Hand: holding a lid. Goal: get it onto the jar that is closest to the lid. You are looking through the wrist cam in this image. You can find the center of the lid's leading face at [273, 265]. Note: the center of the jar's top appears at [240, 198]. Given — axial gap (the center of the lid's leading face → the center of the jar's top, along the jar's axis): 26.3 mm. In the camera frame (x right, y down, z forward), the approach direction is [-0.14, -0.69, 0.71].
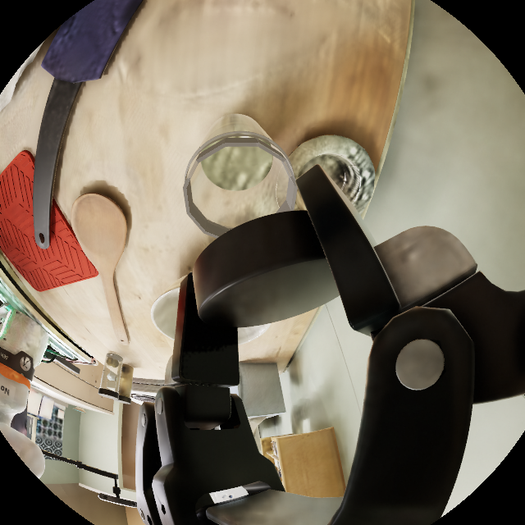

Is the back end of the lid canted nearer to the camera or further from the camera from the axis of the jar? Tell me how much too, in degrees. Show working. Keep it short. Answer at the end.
Leading end at [273, 265]
10 mm back along its center line: [283, 294]
If it were straight, that would be at [280, 290]
The difference has a component of 6.2 px further from the camera
At about 2.04 px/mm, that's 6.2 / 2.04 = 3.0 mm
Its back end leans asin(3.0 / 10) = 17° that way, so its leading end points nearer to the camera
Answer: 17° further

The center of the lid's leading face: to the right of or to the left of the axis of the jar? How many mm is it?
6.4 mm right

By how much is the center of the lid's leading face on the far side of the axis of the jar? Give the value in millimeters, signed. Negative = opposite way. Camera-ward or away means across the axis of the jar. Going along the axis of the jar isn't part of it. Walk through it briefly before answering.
Leading end at [273, 265], jar at [240, 198]
Gap along the axis ≈ 26.3 mm
Pushed straight on, it lands at [262, 220]
Its miss has a component of 26.0 px further from the camera
Scale that way ≈ 2.18 px/mm
Offset = 26.0 / 2.18 = 11.9 mm
Answer: 11.9
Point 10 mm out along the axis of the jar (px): [242, 211]
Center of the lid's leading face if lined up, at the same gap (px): [246, 240]
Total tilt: 18°
